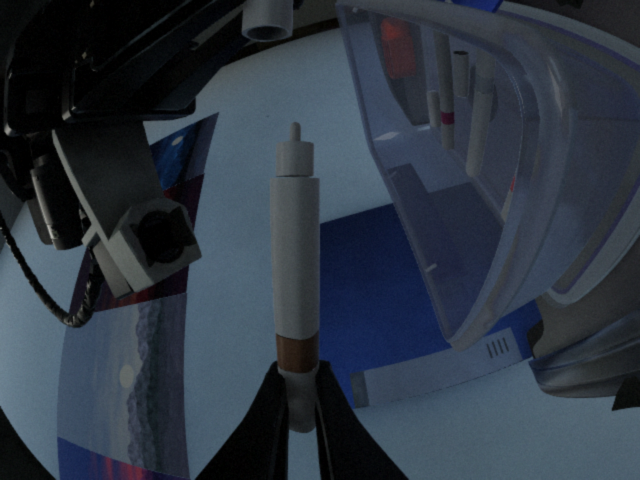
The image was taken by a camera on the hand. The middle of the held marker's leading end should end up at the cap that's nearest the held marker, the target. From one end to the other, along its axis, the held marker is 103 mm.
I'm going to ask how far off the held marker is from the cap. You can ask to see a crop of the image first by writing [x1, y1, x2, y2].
[150, 0, 470, 320]
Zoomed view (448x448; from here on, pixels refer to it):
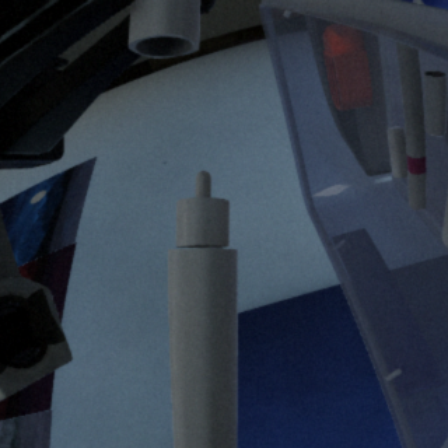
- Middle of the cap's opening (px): (163, 47)
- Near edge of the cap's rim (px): (162, 36)
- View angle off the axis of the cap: 68°
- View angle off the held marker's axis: 76°
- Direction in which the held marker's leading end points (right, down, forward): [0.00, -0.98, -0.18]
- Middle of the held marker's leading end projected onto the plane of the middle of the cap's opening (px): (204, 49)
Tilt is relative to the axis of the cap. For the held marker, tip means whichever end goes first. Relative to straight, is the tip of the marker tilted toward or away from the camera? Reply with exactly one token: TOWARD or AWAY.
AWAY
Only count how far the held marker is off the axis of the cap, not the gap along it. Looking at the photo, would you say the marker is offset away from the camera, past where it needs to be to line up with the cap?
Yes
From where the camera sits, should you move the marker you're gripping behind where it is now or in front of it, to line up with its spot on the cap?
In front
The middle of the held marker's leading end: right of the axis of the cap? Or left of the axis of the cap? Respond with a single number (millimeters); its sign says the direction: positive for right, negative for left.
7.9
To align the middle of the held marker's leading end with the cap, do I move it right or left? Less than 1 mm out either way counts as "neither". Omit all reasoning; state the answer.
Left
